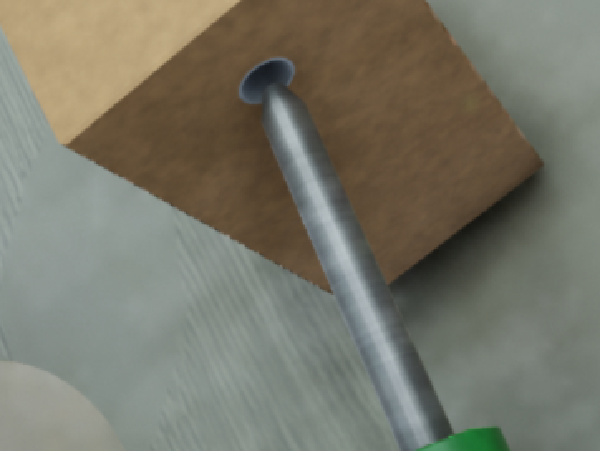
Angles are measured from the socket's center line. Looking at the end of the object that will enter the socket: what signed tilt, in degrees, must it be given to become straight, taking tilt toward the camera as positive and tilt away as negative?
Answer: -5°

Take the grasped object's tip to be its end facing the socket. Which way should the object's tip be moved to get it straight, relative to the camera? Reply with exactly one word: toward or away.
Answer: away

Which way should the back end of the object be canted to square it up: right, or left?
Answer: It should be canted right.

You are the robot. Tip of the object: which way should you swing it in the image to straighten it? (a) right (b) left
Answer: b
